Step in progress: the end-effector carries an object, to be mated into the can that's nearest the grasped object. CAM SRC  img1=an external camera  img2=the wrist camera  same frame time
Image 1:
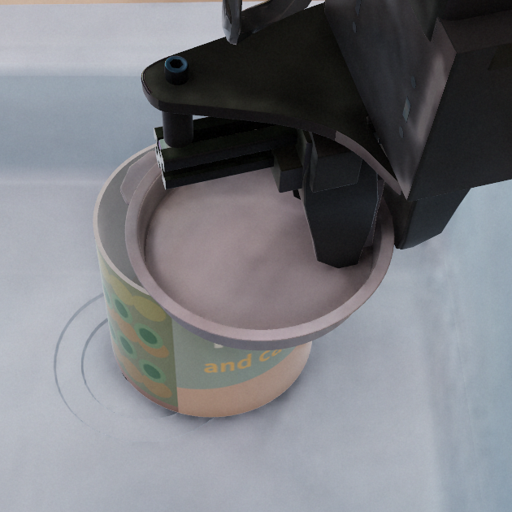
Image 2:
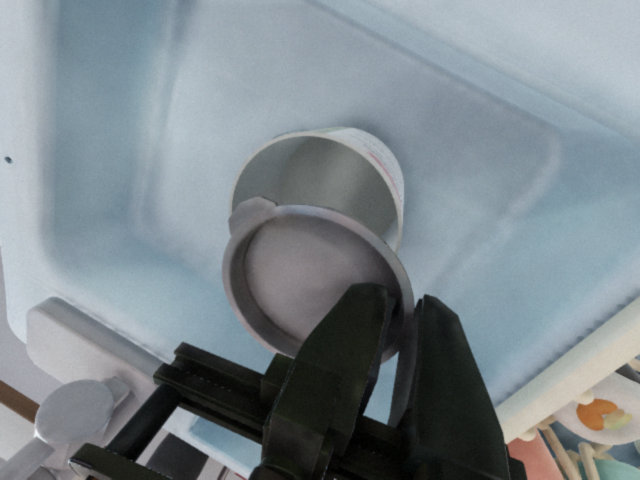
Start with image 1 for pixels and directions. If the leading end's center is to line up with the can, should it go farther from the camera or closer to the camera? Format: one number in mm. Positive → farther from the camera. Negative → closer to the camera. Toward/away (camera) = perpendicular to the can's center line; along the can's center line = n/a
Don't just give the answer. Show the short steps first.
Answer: Image 1: leading end at [257, 250], can at [209, 213]
Image 2: leading end at [319, 283], can at [309, 227]
Let g be the gap along the axis, d the offset away from image 1's camera, and s the offset to the right in image 1
s ≈ 12.7 mm
In image 1 it looks -9.7 mm out along the axis: 0.67 g + 0.74 d - 0.03 s = -9.7
In image 2 it looks 12.7 mm out along the axis: 0.44 g - 0.87 d - 0.21 s = 12.7
Solving: g = 3.6 mm, d = -15.8 mm
Final answer: 15.8
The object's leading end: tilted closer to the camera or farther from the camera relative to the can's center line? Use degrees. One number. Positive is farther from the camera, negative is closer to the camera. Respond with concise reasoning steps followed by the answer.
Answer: Leading end at [257, 250]
10 mm back along its center line: [258, 226]
If it were straight, that would be at [258, 224]
The difference has a component of 2.0 px closer to the camera
At about 3.03 px/mm, that's 2.0 / 3.03 = 0.7 mm
Its back end leans asin(0.7 / 10) = 4° that way, so its leading end points farther from the camera
Final answer: 4
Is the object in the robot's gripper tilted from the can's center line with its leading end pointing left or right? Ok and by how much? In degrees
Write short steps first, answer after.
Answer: Leading end at [257, 250]
10 mm back along its center line: [258, 226]
If it were straight, that would be at [258, 224]
The difference has a component of 0.1 px right
At about 4.04 px/mm, that's 0.1 / 4.04 = 0.0 mm
Its back end leans asin(0.0 / 10) = 0° that way
Final answer: 0°
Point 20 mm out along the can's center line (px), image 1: [208, 160]
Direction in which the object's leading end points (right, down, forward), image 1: [0.04, 0.55, 0.83]
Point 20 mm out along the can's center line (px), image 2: [289, 249]
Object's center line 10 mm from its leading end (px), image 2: [310, 299]
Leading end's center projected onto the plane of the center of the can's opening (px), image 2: [322, 278]
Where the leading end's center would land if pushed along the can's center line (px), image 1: [257, 259]
